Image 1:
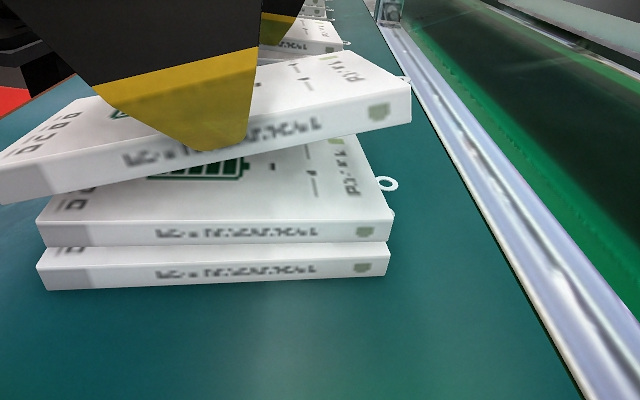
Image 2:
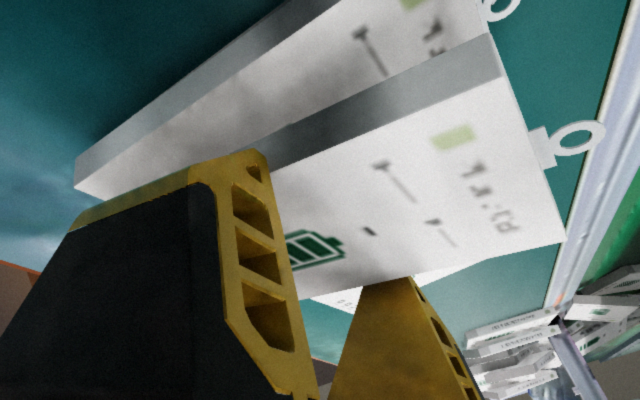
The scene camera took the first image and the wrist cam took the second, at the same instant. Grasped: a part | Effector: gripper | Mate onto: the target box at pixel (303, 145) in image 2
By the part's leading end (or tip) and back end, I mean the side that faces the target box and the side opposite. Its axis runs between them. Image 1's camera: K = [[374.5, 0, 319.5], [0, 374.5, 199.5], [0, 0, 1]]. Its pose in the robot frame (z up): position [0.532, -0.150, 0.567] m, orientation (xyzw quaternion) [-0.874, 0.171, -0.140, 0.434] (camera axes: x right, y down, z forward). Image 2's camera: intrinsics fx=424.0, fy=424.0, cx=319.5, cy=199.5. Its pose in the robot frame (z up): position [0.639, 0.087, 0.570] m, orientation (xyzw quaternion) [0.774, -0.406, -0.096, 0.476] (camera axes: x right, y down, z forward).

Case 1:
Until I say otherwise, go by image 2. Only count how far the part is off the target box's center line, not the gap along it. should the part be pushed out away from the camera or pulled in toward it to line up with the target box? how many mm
pulled in toward the camera, 7 mm

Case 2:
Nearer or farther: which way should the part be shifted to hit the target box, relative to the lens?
Nearer

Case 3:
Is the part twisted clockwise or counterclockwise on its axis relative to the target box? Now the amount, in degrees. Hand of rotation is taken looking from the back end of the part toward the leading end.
3.5° counterclockwise

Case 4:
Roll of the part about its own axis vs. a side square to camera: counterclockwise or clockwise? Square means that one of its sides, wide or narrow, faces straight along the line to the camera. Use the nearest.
Counterclockwise

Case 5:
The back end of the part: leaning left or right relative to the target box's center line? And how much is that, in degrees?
14.2° left

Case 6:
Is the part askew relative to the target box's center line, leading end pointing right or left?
Right
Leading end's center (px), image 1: [221, 124]
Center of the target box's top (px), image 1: [233, 165]
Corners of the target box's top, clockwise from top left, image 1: [105, 124], [355, 132], [395, 219], [31, 221]
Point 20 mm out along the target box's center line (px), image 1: [231, 125]
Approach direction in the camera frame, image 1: [-0.10, 0.81, 0.58]
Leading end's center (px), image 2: [319, 210]
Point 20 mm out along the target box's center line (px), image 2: [317, 191]
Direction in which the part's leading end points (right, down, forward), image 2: [0.01, -0.85, 0.53]
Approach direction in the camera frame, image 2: [-0.24, -0.82, 0.53]
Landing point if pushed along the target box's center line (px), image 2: [303, 157]
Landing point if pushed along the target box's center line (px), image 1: [224, 172]

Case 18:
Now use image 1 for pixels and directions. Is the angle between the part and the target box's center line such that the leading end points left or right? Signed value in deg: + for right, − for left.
12.0

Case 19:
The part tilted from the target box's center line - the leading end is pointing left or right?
Right
